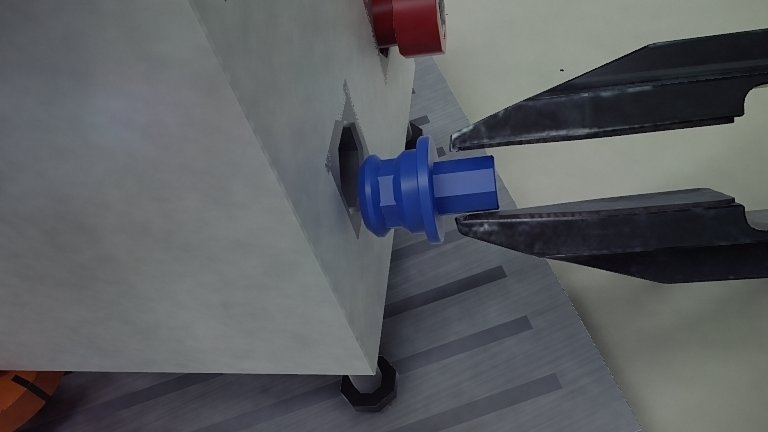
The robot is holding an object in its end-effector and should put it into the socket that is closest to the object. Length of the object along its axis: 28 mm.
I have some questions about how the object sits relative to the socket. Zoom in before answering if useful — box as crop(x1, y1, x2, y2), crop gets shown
crop(260, 40, 540, 320)
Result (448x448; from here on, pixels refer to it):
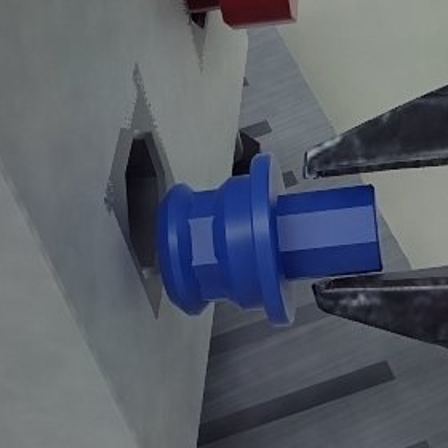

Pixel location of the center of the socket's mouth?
[146, 202]

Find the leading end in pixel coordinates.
[170, 251]

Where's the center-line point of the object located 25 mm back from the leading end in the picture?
[355, 230]

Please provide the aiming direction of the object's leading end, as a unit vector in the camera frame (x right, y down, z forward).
[-0.97, 0.10, 0.20]

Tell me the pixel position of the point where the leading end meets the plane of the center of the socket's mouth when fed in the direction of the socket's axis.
[135, 253]

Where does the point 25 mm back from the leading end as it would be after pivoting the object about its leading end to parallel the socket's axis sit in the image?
[355, 242]

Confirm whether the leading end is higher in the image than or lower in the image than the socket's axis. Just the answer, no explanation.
lower

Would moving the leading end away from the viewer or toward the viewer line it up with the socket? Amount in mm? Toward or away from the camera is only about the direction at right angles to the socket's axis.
away, 7.0 mm

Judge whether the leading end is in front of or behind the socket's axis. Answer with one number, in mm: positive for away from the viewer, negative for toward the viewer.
-7.0

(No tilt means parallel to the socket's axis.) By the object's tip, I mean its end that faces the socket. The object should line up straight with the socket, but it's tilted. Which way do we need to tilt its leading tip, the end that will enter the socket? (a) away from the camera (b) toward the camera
a

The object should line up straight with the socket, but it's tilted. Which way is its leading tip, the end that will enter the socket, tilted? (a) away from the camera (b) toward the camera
b

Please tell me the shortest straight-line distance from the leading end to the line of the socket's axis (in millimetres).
9.9 mm
